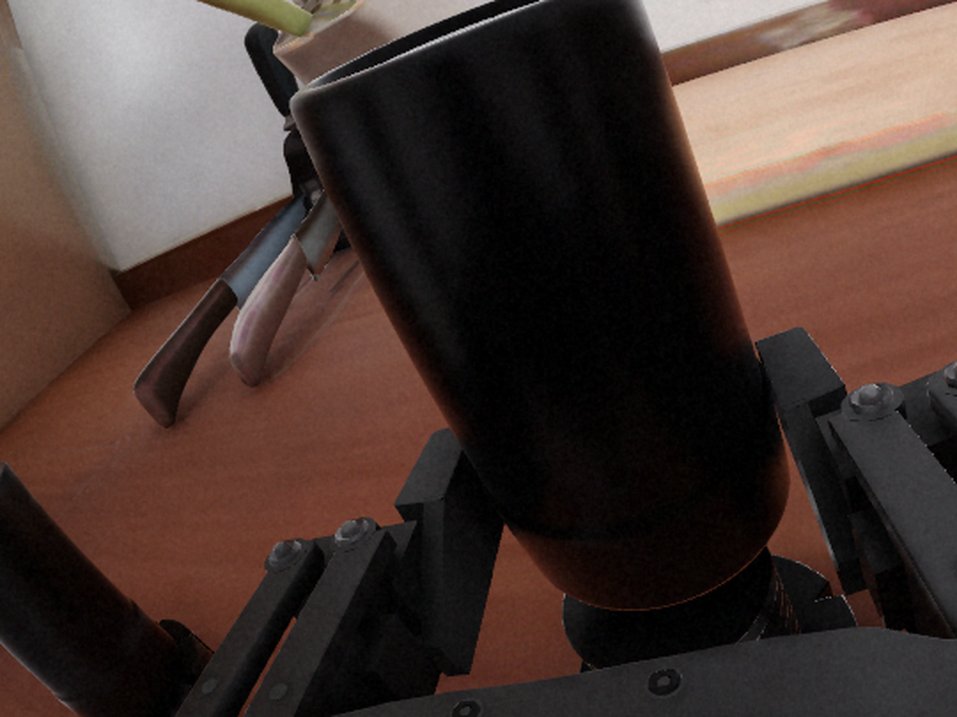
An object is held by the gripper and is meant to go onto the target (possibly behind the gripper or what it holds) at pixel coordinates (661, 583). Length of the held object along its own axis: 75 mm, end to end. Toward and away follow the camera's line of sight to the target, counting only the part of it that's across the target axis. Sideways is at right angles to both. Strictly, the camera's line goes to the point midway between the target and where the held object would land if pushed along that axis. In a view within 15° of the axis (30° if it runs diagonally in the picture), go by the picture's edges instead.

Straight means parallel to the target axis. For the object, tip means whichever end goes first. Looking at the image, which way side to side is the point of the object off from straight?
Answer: Left
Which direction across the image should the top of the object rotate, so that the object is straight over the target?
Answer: Left
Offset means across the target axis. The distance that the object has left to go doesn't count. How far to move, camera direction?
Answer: 7 mm toward the camera.
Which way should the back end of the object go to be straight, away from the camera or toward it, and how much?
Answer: Away from the camera, 3.3 degrees.
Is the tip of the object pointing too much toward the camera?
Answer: No
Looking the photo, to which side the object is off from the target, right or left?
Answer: Right
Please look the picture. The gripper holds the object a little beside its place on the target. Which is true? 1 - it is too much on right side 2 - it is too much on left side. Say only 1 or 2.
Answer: 1
